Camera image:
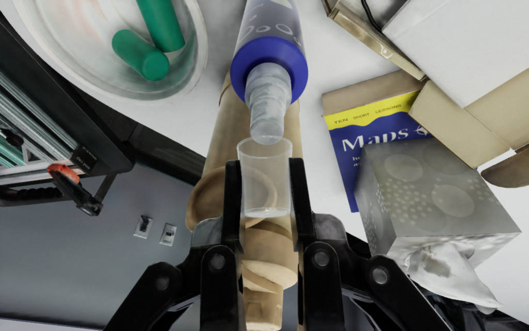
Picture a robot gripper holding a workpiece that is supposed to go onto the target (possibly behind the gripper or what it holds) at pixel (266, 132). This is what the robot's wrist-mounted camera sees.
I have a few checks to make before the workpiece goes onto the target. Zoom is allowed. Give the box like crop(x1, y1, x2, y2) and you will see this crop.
crop(170, 80, 340, 250)
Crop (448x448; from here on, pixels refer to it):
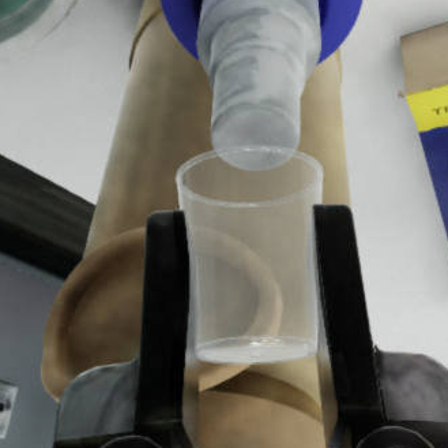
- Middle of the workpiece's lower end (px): [249, 177]
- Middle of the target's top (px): [255, 139]
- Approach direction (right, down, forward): [0.03, -0.76, 0.65]
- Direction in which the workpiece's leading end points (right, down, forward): [-0.03, -0.94, 0.33]
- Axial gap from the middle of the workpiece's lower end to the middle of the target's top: 8 mm
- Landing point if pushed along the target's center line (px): [250, 149]
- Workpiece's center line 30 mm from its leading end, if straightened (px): [243, 311]

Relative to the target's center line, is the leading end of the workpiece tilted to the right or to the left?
Left

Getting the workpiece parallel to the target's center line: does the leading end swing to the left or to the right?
Right

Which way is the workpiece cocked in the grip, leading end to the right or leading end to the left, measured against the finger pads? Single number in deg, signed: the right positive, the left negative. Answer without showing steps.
0

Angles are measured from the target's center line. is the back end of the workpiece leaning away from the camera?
yes

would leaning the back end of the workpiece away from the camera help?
no

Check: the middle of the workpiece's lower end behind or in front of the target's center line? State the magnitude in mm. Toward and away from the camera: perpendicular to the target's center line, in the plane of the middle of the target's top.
Behind, 3 mm

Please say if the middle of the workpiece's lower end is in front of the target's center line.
No
